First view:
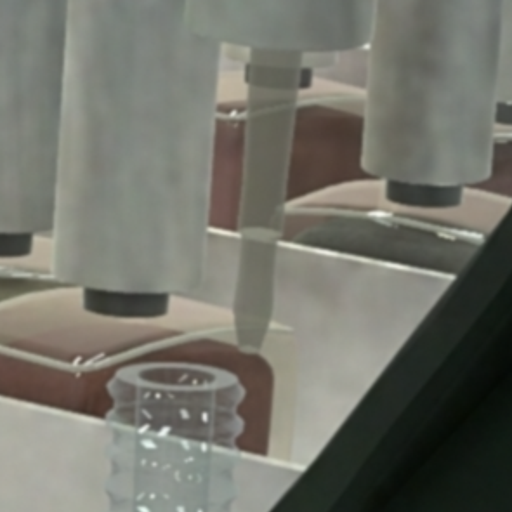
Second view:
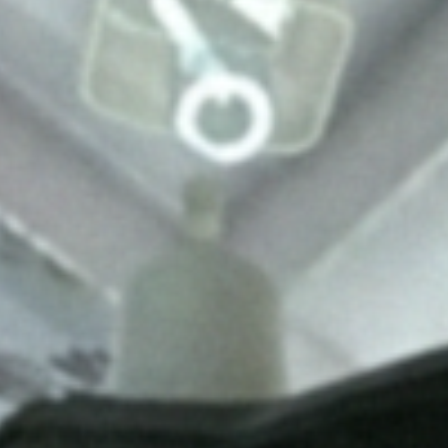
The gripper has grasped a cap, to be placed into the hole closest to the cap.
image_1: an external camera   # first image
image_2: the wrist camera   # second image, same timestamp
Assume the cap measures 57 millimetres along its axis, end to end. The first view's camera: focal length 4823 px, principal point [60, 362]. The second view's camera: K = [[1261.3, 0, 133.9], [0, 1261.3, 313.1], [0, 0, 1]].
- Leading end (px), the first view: [249, 349]
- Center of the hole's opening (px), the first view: [176, 376]
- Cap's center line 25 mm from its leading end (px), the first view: [276, 55]
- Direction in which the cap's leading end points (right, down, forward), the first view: [-0.08, 0.96, 0.28]
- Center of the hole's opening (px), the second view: [223, 119]
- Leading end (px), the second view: [203, 179]
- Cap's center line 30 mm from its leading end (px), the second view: [200, 338]
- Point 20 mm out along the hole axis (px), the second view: [236, 204]
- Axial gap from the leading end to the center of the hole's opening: 3.0 mm
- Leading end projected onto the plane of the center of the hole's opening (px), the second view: [202, 167]
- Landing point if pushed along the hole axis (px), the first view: [247, 384]
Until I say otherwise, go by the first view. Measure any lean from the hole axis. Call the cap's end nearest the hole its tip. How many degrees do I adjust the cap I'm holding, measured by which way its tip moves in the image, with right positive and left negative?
2°
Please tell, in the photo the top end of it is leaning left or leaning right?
right
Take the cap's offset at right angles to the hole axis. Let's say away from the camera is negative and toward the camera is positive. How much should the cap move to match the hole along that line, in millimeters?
-1.7 mm
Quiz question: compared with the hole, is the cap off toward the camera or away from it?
Toward it
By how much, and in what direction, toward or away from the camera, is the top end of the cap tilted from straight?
3° toward the camera
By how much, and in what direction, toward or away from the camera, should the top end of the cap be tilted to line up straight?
3° away from the camera
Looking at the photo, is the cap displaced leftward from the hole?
No
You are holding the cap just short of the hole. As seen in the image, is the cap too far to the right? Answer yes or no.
Yes
